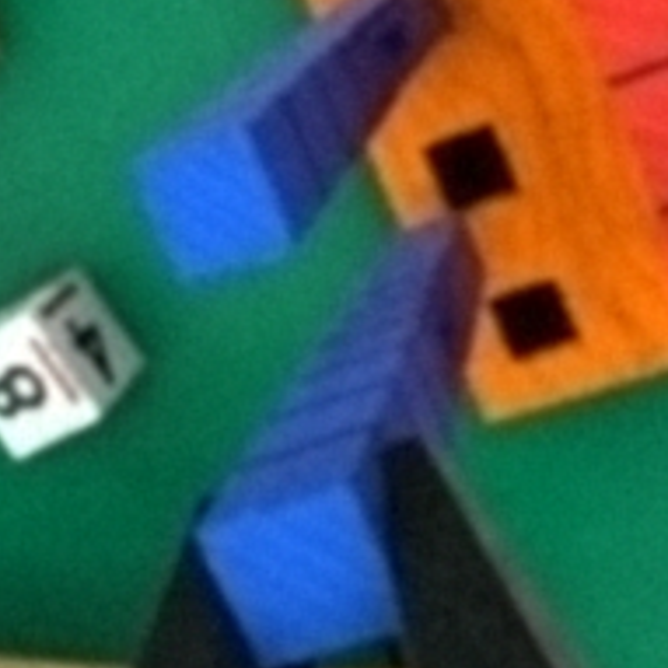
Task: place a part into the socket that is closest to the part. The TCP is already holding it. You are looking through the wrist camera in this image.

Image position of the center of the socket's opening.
(470, 169)
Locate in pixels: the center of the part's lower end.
(441, 252)
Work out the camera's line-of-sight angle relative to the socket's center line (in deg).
20°
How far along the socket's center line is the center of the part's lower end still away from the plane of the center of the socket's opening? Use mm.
15.9 mm
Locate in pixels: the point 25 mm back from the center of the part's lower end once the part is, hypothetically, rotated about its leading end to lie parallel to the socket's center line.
(421, 306)
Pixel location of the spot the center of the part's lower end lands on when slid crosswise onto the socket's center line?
(460, 195)
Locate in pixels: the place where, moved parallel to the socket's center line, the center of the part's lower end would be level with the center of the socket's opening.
(452, 223)
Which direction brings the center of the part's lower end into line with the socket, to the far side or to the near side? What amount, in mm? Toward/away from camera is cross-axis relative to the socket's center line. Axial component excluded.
Near side, 12.4 mm
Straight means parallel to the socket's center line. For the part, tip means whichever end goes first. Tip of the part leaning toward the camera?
No
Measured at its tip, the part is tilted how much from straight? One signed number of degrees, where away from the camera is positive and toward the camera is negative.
+12°
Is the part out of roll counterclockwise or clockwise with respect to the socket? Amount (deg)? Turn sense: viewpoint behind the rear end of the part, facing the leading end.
Counterclockwise, 1°
